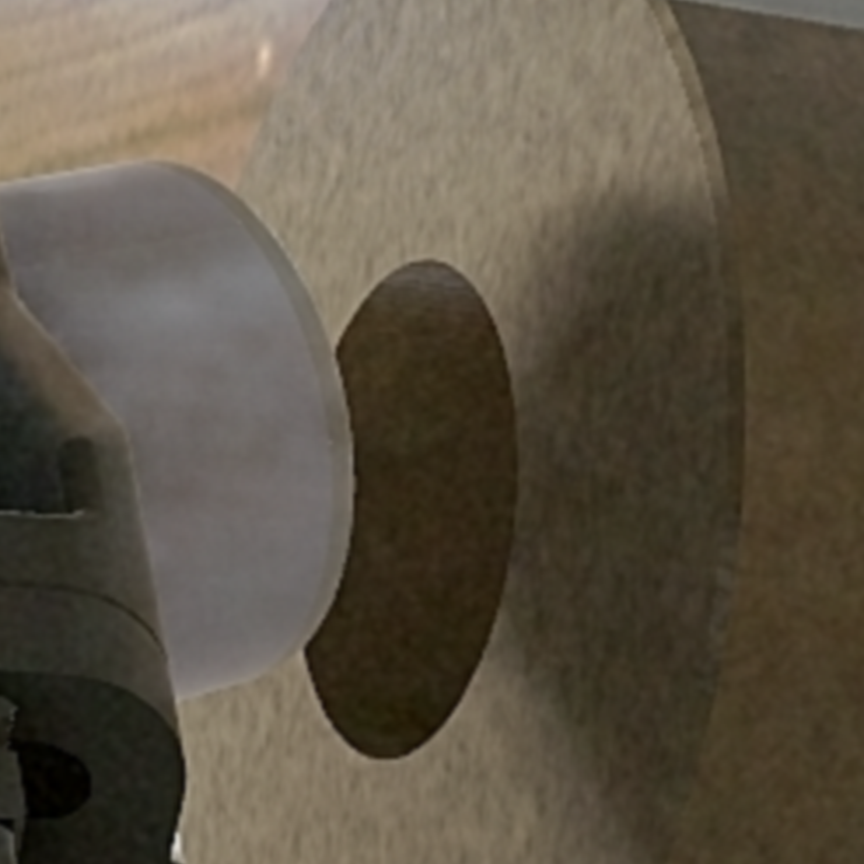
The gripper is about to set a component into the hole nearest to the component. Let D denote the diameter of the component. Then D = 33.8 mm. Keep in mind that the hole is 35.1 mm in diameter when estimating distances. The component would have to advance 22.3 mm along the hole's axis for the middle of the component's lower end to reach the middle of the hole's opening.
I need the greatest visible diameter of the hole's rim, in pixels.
501
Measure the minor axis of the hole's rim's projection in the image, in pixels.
218
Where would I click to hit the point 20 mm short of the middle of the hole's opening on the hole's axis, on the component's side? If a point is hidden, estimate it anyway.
[133, 480]
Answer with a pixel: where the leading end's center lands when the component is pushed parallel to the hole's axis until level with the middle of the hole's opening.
[505, 455]
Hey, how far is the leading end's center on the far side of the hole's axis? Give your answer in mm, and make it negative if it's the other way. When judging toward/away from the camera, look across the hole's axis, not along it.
-15.3
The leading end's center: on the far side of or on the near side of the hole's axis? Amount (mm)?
15.3 mm to the near side
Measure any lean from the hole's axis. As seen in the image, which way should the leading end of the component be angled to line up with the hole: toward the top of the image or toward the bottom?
bottom
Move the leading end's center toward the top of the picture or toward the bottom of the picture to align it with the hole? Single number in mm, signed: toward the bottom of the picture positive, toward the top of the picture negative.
+4.4
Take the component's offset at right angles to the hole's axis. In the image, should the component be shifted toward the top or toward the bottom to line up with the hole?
Toward the bottom
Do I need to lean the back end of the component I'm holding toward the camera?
No.
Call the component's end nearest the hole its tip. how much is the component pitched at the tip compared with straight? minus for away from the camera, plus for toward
-14°
